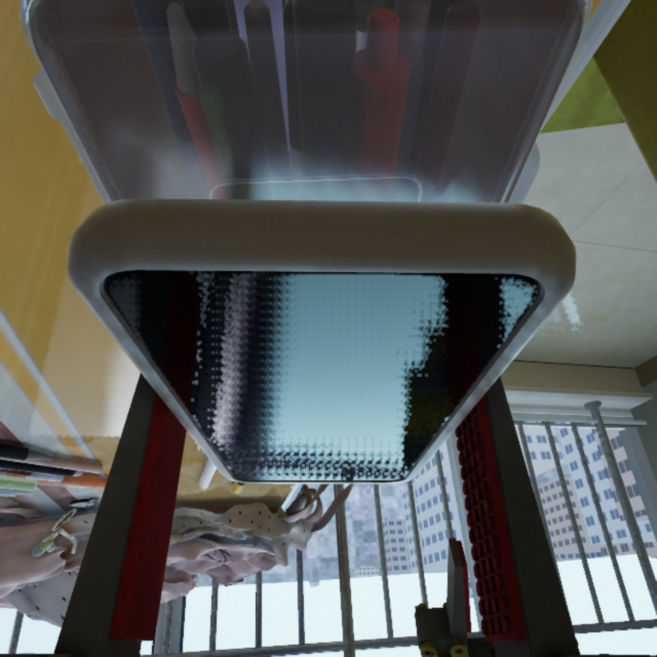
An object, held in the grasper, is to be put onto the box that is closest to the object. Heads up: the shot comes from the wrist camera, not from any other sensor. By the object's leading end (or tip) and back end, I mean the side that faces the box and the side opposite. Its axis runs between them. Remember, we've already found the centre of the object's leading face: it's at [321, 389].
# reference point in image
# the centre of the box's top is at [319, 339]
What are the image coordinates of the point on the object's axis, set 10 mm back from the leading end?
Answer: [320, 426]
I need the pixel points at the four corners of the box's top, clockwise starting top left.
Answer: [16, 26], [599, 11], [408, 432], [231, 442]
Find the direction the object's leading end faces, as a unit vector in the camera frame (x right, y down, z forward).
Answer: [0.00, -0.89, 0.46]
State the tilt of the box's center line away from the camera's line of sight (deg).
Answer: 62
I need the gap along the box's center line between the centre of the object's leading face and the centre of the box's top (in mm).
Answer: 15.3
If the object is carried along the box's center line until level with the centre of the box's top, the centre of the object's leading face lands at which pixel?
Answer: [318, 339]
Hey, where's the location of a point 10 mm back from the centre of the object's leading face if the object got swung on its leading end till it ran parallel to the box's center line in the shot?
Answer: [323, 425]
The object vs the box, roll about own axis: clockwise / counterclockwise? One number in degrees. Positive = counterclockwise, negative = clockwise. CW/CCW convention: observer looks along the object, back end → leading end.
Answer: -1
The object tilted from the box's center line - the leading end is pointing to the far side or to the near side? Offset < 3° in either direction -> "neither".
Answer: neither
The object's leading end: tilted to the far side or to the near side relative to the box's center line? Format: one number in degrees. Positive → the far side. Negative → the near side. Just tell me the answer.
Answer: -2
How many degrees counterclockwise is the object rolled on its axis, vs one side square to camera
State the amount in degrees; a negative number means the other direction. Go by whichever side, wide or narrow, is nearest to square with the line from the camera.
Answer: 0
